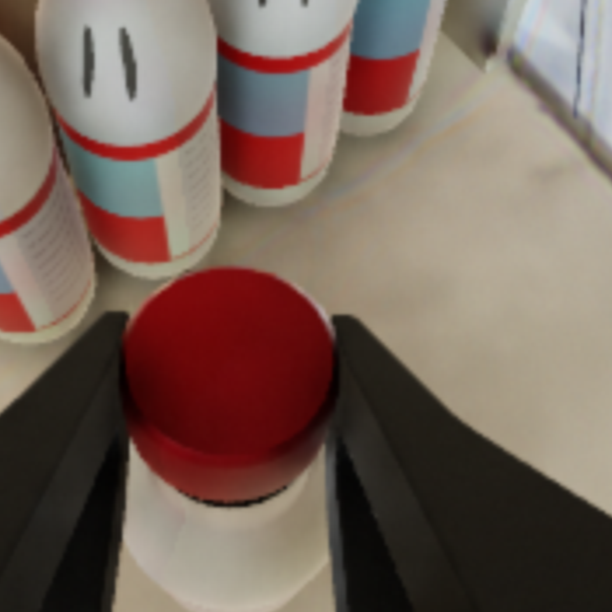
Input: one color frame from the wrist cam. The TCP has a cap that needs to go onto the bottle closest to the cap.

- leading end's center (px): (228, 402)
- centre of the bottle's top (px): (231, 424)
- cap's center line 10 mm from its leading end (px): (229, 372)
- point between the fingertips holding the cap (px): (228, 353)
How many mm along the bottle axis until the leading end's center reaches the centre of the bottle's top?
Can't tell exactly when looking along the axis: probably 0 to 5 mm. A look from the side would help.
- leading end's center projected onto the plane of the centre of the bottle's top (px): (228, 408)
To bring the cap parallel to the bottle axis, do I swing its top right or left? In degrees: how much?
left, 0.8°
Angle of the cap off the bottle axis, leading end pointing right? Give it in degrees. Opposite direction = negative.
-0.8
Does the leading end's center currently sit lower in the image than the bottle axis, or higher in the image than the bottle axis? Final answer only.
higher
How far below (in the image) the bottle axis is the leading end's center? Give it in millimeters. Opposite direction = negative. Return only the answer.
-2.1
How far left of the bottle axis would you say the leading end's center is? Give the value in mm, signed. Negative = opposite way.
0.3
